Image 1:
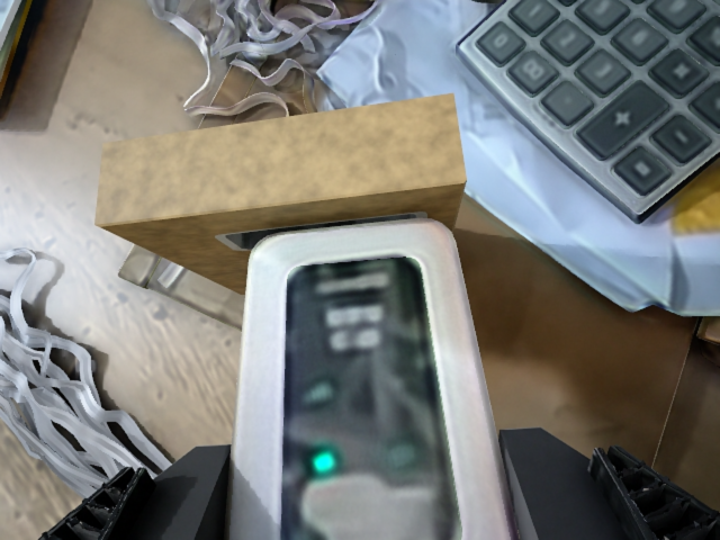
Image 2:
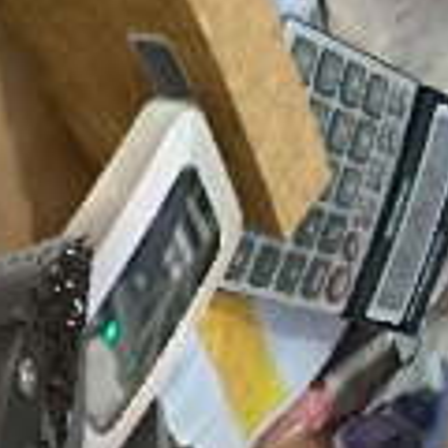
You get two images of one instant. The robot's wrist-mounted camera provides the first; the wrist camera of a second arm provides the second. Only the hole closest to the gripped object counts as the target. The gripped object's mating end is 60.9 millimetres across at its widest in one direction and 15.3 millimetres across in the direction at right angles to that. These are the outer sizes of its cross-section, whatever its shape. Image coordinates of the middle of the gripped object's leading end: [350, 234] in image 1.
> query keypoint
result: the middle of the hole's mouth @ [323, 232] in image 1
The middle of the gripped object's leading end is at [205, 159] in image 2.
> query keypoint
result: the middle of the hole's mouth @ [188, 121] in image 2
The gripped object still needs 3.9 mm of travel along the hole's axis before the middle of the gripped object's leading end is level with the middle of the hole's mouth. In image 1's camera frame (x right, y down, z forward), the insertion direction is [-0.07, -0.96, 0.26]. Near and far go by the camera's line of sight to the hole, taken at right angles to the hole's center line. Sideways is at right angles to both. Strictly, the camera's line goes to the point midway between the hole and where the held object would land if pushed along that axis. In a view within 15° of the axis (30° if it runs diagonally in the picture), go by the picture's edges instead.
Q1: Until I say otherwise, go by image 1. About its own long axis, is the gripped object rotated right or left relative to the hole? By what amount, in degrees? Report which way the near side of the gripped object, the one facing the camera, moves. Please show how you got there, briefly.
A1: Across its leading end, its midline runs from [271, 243] to [432, 225]
Matched to the hole, that would run from [272, 244] to [432, 224]
So it's rolled about 2° right
=> Right, 2 deg

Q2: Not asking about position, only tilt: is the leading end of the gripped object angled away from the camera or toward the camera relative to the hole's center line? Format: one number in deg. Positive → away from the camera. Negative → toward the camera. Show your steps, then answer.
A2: If it were straight, the gripped object would be seen about 70° from end-on
It's seen about 57° from end-on
Its tail end leans 70 - 57 = 13° toward the camera, so its leading end points away from the camera
=> +13

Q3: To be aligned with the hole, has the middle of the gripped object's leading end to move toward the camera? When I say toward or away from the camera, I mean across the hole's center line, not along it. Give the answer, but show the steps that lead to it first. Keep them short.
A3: Image 1: leading end at [350, 234], hole at [323, 232]
Image 2: leading end at [205, 159], hole at [188, 121]
Let g be the gap along the axis, d the offset away from image 1's camera, and s the offset to the right in image 1
s ≈ 8.8 mm
In image 1 it looks 0.8 mm out along the axis: 0.94 g + 0.35 d - 0.01 s = 0.8
In image 2 it looks 11.6 mm across the axis (down is positive): -0.78 d + 0.62 s = 11.6
Solving: g = 3.9 mm, d = -7.9 mm
=> No

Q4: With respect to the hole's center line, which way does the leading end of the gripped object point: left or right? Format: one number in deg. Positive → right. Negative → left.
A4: +1
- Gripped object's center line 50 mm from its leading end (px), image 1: [360, 399]
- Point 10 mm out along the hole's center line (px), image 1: [324, 261]
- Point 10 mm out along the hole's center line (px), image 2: [168, 145]
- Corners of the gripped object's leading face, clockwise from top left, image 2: [158, 96], [198, 97], [245, 216], [209, 211]
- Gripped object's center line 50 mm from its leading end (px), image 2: [126, 297]
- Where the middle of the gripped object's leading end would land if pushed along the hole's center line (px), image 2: [213, 149]
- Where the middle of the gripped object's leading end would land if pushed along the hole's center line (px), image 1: [350, 222]
